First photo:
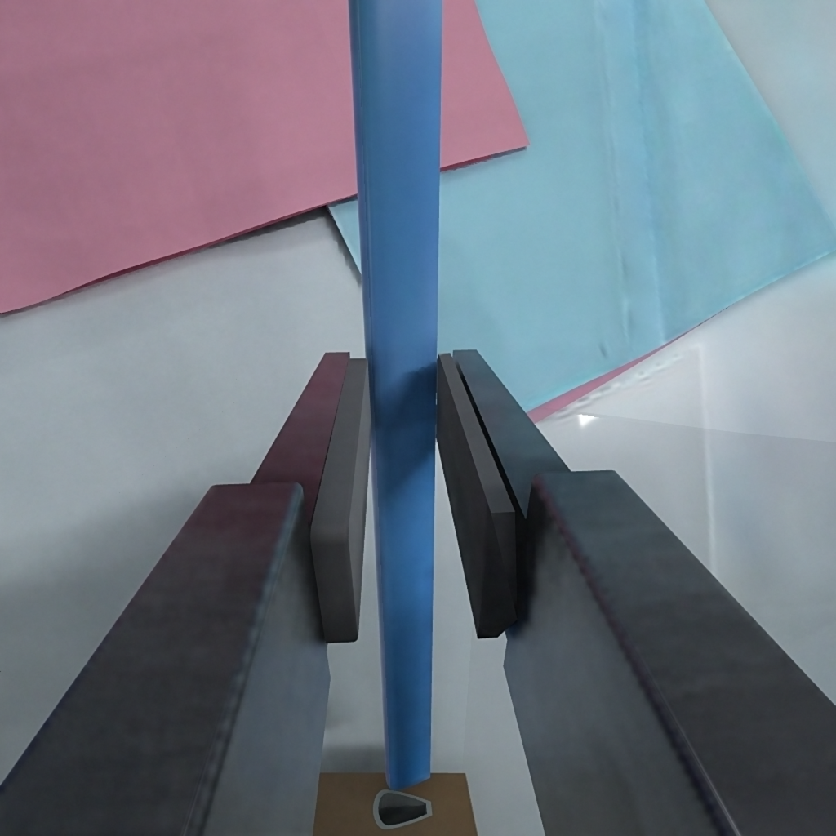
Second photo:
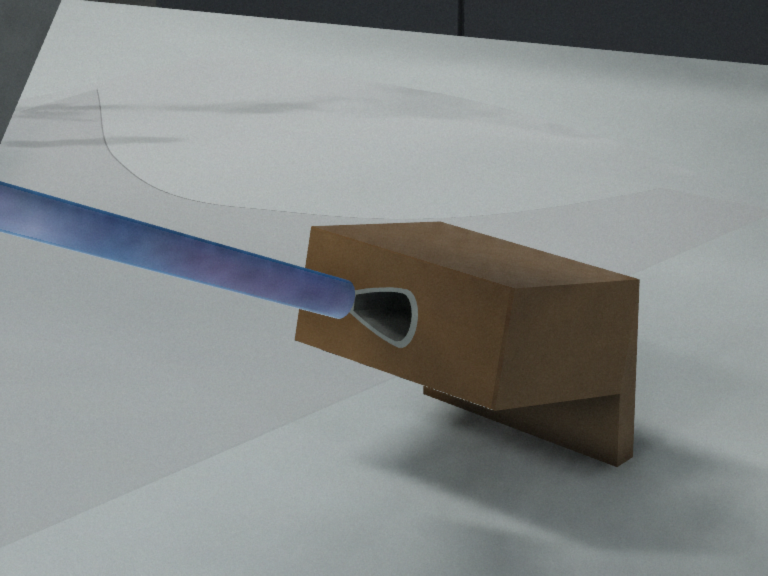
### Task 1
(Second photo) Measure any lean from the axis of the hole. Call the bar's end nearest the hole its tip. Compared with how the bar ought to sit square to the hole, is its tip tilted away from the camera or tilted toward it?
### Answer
Away from the camera
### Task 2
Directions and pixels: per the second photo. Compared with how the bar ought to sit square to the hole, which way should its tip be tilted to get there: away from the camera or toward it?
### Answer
Toward it
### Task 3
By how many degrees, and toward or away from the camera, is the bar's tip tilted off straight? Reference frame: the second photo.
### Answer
10 degrees, away from the camera.
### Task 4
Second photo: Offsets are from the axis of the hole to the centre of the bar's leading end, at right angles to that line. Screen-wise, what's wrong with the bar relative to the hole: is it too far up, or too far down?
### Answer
It's too far up on the screen.
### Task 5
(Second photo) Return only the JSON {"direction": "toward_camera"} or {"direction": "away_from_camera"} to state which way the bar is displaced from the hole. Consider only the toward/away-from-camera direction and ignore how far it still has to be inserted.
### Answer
{"direction": "toward_camera"}
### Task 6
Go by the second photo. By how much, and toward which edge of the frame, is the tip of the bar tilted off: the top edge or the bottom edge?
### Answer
11° toward the bottom edge
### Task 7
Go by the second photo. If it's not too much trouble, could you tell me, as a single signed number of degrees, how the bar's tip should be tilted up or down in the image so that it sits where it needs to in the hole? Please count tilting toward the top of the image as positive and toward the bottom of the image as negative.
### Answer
+11°
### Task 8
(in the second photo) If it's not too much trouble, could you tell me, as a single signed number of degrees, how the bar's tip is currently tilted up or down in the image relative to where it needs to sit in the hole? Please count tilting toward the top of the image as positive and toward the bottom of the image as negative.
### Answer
-11°
